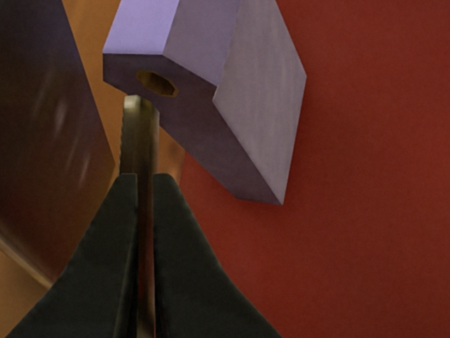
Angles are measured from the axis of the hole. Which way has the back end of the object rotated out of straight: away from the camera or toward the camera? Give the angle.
Toward the camera, 18°
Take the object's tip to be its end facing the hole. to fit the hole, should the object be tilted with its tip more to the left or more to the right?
right
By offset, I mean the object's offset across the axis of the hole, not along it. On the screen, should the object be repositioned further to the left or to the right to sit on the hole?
It should be repositioned further to the right.
